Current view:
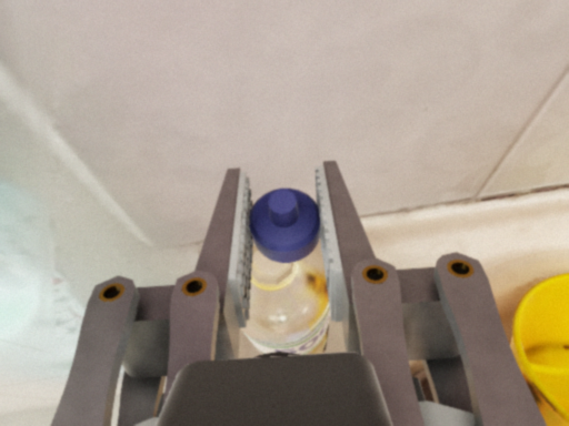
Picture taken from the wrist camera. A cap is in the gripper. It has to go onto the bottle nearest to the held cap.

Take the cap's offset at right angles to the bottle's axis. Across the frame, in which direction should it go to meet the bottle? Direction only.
left

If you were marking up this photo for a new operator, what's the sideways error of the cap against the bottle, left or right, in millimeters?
Right, 8.4 mm

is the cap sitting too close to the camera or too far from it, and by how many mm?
too far from the camera, 1.4 mm
